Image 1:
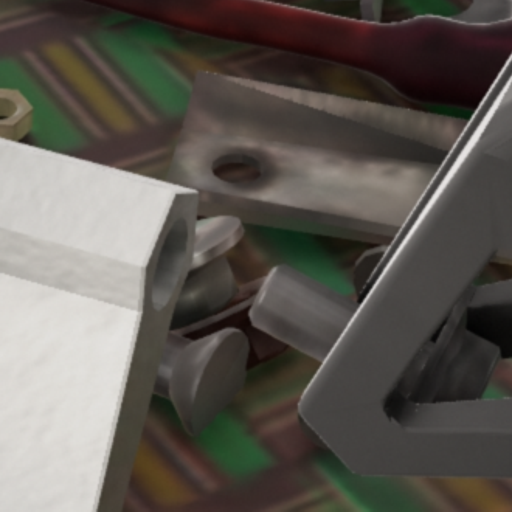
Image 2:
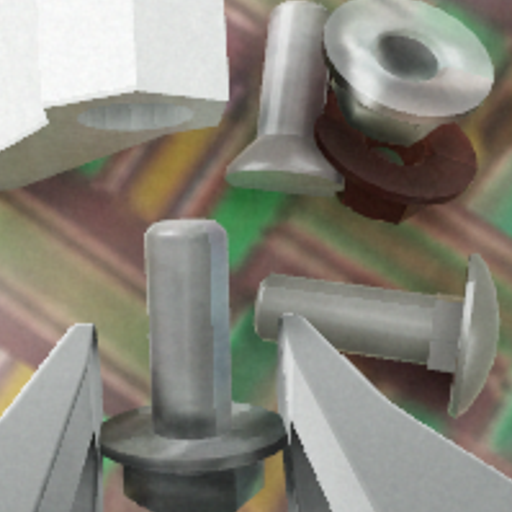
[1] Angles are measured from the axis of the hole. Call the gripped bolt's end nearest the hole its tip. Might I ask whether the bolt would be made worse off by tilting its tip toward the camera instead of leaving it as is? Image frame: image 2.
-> Yes
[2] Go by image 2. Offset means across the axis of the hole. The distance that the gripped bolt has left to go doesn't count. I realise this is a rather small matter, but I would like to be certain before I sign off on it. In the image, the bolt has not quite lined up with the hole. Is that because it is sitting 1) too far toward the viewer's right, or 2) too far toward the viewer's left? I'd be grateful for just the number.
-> 1
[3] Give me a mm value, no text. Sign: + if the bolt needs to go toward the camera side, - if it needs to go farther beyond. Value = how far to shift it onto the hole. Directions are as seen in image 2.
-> 4.7
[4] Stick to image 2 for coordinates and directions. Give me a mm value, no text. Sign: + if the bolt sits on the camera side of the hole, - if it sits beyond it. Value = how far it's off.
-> -4.7
